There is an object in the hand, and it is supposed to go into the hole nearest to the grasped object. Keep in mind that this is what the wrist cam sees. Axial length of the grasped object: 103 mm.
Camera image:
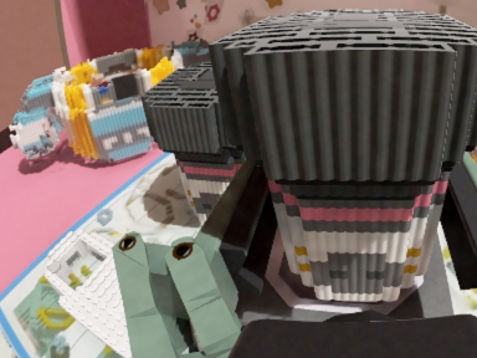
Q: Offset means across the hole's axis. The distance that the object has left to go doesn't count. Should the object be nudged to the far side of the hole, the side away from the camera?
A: Yes
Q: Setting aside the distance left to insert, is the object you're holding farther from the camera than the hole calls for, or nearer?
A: Nearer
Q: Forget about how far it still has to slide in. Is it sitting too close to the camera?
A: Yes
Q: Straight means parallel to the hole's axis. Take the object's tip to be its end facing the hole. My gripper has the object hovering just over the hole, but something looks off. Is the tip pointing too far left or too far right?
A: Too far right.
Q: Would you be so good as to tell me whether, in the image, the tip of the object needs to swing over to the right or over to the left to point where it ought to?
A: It needs to swing 6° over to the left.
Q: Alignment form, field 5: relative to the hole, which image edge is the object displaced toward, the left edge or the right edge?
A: Right edge
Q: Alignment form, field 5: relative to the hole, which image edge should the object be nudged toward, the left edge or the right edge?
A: Left edge
